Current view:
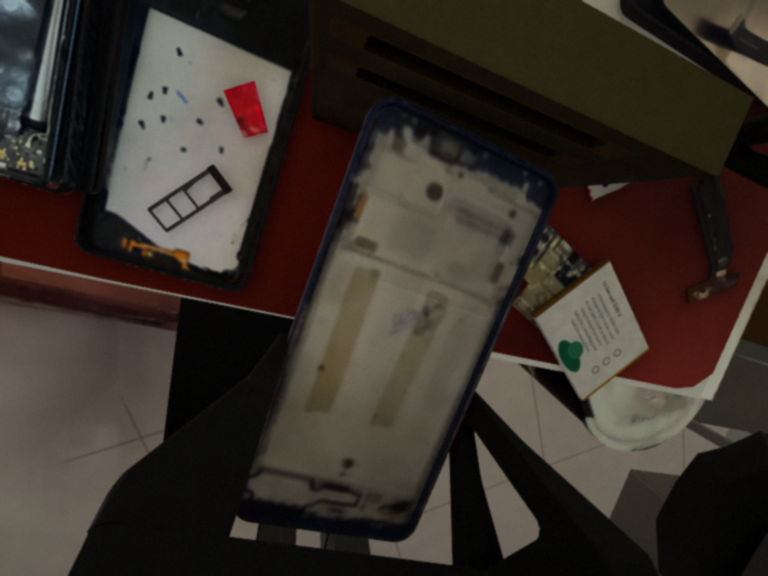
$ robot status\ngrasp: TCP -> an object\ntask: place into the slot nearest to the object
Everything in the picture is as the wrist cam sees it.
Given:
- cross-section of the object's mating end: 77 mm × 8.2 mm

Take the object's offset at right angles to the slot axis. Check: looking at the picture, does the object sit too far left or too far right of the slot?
Too far right
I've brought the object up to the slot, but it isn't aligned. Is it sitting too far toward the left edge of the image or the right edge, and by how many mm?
The right edge, 7 mm
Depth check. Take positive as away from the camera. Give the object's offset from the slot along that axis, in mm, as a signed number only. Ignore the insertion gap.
+2
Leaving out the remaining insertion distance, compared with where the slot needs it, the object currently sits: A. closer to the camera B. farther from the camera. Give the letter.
B
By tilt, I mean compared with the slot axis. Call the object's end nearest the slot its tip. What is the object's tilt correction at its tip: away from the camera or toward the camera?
The tip needs 2° toward the camera.
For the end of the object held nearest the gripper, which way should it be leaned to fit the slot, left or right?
right
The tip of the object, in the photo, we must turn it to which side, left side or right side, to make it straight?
left
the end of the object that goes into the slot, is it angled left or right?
right
